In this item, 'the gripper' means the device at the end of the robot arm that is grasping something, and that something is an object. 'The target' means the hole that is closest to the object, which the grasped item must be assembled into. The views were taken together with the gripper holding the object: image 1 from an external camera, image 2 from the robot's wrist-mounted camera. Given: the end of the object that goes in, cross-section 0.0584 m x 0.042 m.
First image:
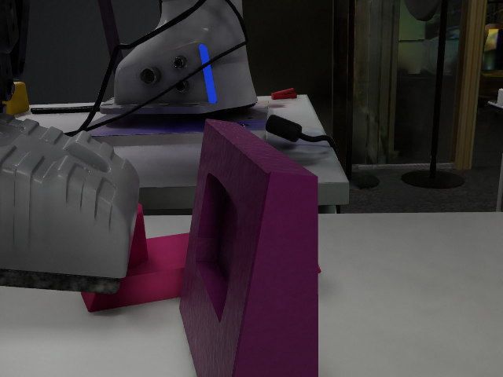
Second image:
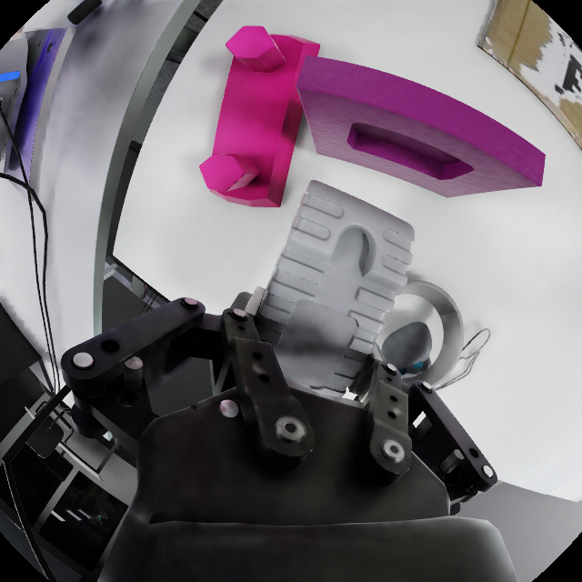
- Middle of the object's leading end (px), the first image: (134, 220)
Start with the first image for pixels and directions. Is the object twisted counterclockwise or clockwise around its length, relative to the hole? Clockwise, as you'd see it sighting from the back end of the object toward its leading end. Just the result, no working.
Clockwise
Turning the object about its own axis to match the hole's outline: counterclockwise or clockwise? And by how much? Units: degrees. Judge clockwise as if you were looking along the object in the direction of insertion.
Counterclockwise, 7°
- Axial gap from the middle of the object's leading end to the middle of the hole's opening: 32.3 mm
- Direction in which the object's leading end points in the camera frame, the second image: [0.37, -0.88, -0.31]
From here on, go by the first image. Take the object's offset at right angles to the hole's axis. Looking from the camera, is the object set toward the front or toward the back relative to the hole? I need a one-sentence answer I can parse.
It is set toward the back.
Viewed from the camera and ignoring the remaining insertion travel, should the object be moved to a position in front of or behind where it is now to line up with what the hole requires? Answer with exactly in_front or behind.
in_front
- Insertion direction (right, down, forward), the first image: [0.95, 0.08, 0.30]
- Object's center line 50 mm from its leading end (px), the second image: (324, 288)
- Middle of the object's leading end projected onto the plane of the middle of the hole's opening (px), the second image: (377, 143)
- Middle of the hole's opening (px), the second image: (407, 153)
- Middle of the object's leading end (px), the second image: (362, 201)
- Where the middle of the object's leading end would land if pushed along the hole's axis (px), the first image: (206, 224)
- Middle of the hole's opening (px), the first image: (213, 237)
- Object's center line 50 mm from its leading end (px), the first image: (12, 207)
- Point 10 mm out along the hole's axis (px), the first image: (190, 236)
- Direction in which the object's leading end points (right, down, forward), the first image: [0.97, 0.12, 0.19]
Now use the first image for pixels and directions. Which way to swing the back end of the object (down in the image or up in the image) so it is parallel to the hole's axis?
Down
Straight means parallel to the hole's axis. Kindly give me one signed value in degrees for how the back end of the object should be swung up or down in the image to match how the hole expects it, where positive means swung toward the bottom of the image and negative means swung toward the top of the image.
+2°
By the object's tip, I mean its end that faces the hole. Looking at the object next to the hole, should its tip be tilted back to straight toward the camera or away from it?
Its tip should be tilted back away from the camera.
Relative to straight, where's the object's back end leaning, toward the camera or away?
It's leaning away from the camera.
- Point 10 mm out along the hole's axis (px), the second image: (402, 171)
